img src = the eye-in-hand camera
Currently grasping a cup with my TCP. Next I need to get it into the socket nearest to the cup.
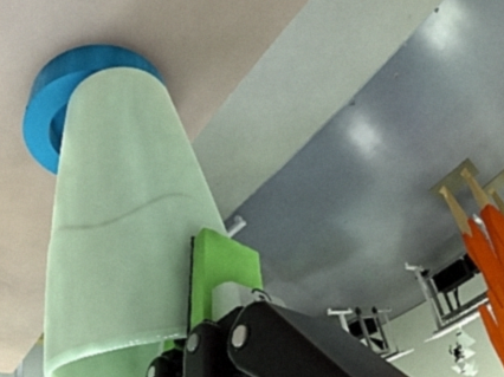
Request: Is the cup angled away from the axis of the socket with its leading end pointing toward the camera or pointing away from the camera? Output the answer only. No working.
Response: Away
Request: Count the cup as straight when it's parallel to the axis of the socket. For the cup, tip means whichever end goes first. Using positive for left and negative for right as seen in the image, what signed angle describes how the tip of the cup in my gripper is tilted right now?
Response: 2°
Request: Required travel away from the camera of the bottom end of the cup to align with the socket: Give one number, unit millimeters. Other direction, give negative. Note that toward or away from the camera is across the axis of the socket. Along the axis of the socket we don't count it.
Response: 24.0
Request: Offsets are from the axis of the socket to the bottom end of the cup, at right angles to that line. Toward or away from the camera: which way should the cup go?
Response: Away from the camera
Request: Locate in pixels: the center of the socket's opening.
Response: (98, 135)
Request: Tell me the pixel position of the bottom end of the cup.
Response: (119, 110)
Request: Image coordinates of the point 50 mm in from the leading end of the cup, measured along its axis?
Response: (126, 164)
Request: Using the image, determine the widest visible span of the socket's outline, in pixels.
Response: 99 px
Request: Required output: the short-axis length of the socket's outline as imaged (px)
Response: 74 px
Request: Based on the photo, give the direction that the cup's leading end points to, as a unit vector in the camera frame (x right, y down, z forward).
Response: [-0.19, -0.77, 0.61]
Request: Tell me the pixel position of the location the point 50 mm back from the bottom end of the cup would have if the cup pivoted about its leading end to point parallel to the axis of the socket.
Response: (122, 166)
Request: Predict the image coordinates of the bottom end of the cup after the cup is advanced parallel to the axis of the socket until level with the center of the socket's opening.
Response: (119, 107)
